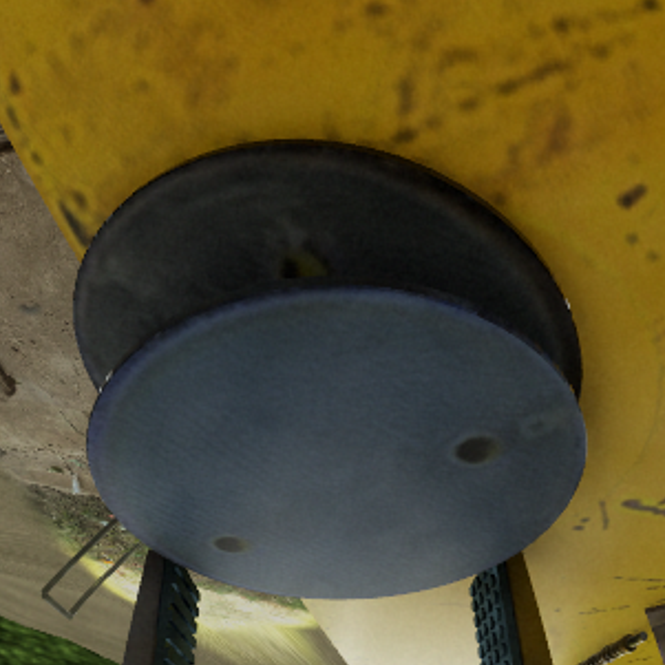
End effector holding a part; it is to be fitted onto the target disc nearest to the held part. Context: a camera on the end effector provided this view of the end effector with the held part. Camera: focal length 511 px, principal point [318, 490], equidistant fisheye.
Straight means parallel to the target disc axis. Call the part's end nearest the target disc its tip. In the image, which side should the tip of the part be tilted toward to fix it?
Right

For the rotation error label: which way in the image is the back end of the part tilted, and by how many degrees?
Right, 9°

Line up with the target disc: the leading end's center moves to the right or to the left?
left

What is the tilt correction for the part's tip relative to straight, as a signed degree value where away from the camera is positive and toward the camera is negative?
-4°

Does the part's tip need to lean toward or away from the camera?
It needs to lean toward the camera.

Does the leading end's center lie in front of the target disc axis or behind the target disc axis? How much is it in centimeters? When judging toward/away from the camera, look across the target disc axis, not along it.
1.2 cm behind

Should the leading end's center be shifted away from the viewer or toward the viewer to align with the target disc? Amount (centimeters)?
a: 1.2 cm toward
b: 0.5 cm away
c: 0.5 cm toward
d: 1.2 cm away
a

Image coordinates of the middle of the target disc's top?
[311, 400]

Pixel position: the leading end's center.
[336, 493]

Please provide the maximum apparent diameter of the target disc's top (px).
520

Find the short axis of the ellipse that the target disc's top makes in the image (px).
372

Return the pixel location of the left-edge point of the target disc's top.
[77, 354]

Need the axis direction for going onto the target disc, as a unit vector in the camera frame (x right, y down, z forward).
[0.19, -0.84, 0.51]

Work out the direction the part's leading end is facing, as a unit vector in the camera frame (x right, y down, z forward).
[0.02, -0.82, 0.57]

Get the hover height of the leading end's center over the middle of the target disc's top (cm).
0.9

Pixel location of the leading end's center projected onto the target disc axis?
[299, 444]

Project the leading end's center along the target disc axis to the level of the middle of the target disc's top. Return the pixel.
[345, 451]
